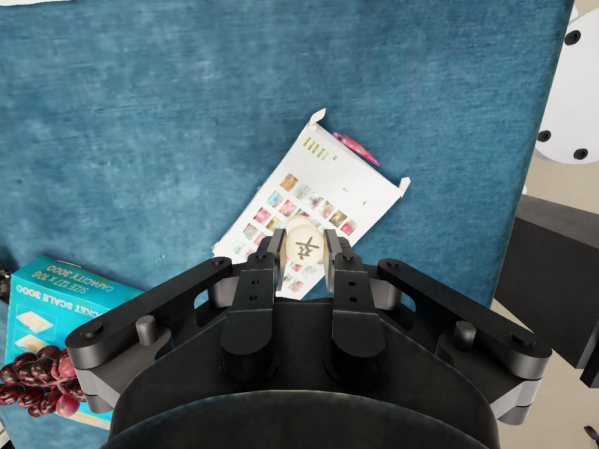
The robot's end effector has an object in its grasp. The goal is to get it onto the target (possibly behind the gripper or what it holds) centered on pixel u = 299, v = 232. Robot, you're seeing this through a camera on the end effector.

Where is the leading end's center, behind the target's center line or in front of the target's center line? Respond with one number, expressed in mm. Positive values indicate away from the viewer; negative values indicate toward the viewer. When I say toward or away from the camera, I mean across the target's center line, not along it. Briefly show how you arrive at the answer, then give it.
Leading end at (304, 241), target at (299, 232)
Gap along the axis ≈ 49.4 mm
Pushed straight on, it lands at (305, 218)
Its miss has a component of 14.0 px toward the viewer
Scale that way ≈ 1.12 px/mm
Offset = 14.0 / 1.12 = 12.5 mm
Answer: -12.5

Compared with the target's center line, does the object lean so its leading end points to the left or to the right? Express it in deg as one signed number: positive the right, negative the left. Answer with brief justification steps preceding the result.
Leading end at (304, 241)
10 mm back along its center line: (304, 248)
If it were straight, that would be at (304, 248)
The difference has a component of 0.0 px to the right
At about 1.63 px/mm, that's 0.0 / 1.63 = 0.0 mm
Its back end leans asin(0.0 / 10) = 0° that way
Answer: 0

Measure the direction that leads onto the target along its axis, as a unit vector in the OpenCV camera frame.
[0.03, -0.33, 0.94]

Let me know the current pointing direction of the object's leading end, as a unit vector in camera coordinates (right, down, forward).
[0.03, -0.34, 0.94]
